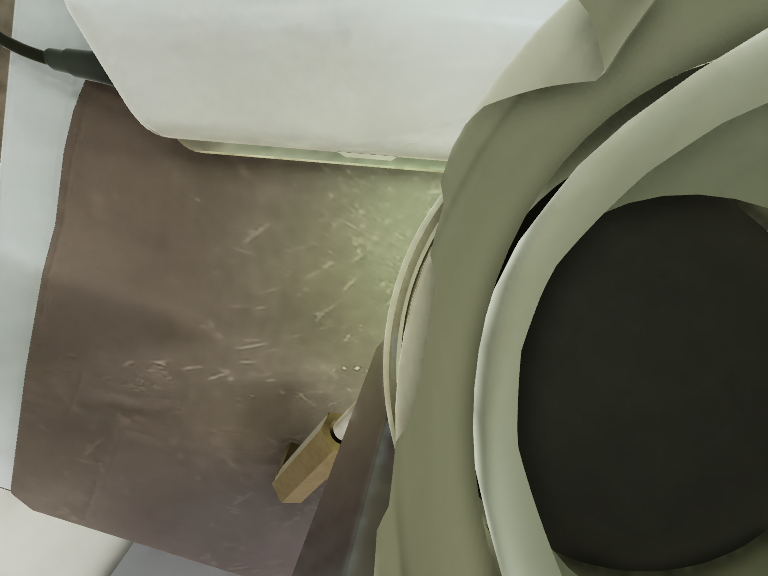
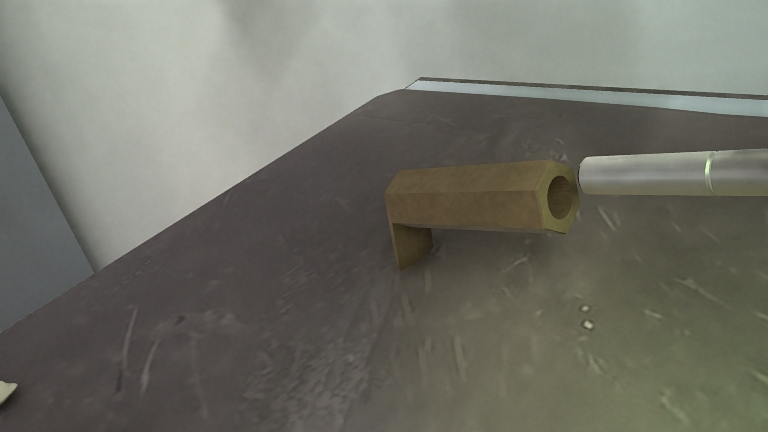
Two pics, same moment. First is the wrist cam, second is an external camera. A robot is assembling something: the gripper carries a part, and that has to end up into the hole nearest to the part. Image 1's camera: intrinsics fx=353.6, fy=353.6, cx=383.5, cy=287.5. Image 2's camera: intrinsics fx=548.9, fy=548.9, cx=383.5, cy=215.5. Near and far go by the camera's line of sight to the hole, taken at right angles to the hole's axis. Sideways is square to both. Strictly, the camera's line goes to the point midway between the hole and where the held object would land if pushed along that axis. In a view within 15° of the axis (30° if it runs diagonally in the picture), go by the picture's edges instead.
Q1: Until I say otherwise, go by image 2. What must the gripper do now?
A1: Move the part 4.6 mm down in the image. Then guide it straight in.
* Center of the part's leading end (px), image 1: [342, 431]
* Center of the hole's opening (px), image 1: [341, 431]
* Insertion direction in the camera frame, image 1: [-0.52, 0.68, 0.52]
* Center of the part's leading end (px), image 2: [585, 175]
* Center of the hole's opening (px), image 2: [560, 197]
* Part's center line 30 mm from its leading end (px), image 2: [746, 172]
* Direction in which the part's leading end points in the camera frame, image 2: [-0.65, -0.04, 0.76]
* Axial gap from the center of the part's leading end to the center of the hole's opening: 6.4 mm
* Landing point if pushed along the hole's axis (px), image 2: [559, 176]
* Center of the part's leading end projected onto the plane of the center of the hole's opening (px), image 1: [334, 439]
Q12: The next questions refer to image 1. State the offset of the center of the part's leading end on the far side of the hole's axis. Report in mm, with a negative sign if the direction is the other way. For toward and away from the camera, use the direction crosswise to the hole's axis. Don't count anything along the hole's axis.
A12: -4.6
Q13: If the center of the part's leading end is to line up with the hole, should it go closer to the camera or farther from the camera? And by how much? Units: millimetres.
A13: Farther, 4.6 mm
